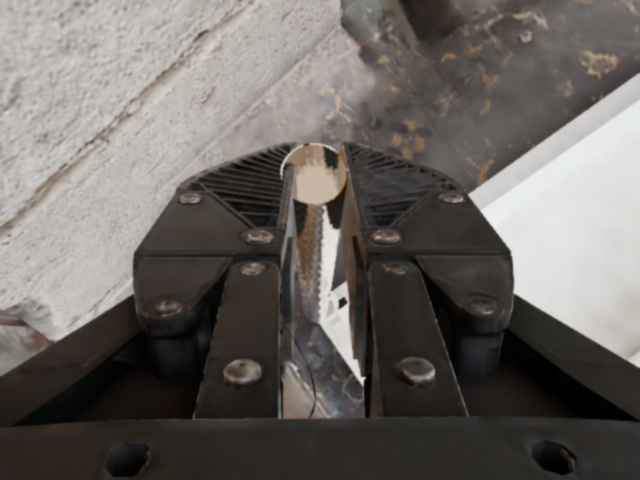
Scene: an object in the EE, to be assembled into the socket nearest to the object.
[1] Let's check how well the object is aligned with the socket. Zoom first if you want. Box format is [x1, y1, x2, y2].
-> [260, 260, 360, 360]
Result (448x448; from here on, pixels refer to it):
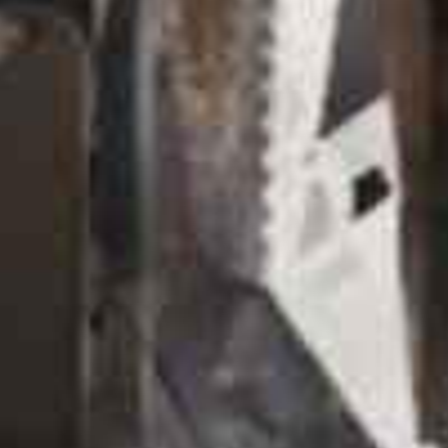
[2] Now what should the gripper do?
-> Tilt the object's tail end 4° down in the image, pivoting on its lower end. Shift the object 5.0 mm right and 3.9 mm up in the image. Then push it straight in.
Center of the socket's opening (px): (283, 200)
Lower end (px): (249, 224)
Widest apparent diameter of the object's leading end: 107 px
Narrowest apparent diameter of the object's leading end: 106 px
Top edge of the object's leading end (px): (249, 171)
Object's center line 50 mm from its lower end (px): (249, 170)
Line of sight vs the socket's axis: 5°
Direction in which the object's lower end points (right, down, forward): [-0.01, 0.26, 0.96]
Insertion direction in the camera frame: [0.00, 0.20, 0.98]
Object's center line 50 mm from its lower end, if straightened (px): (247, 196)
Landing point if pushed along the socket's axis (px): (249, 227)
